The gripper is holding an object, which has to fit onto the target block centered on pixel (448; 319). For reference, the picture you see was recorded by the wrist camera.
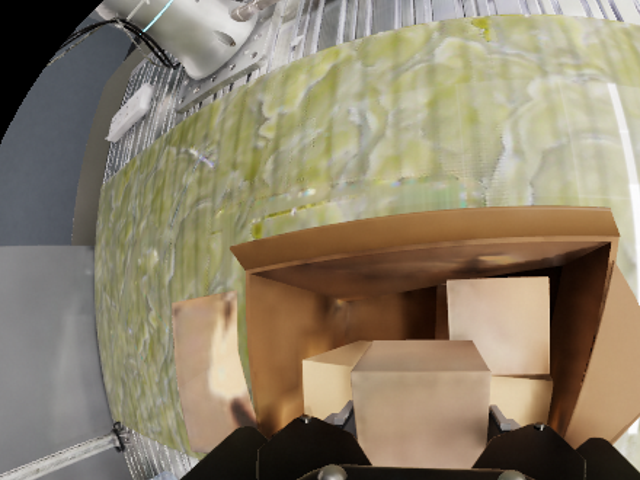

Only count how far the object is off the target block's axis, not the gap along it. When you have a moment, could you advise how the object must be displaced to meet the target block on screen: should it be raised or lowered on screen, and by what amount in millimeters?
Raised, 34.1 mm
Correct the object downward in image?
No
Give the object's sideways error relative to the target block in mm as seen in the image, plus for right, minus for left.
-3.6 mm
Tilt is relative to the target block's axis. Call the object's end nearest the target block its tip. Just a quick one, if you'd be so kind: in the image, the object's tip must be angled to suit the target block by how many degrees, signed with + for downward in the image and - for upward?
+6°
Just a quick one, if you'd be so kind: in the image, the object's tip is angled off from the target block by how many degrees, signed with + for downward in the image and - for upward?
-6°
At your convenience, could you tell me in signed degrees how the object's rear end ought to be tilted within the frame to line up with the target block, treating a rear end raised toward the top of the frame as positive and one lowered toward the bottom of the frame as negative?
+6°
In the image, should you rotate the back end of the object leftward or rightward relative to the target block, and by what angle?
Leftward, 14°
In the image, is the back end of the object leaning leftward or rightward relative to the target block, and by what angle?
Rightward, 14°
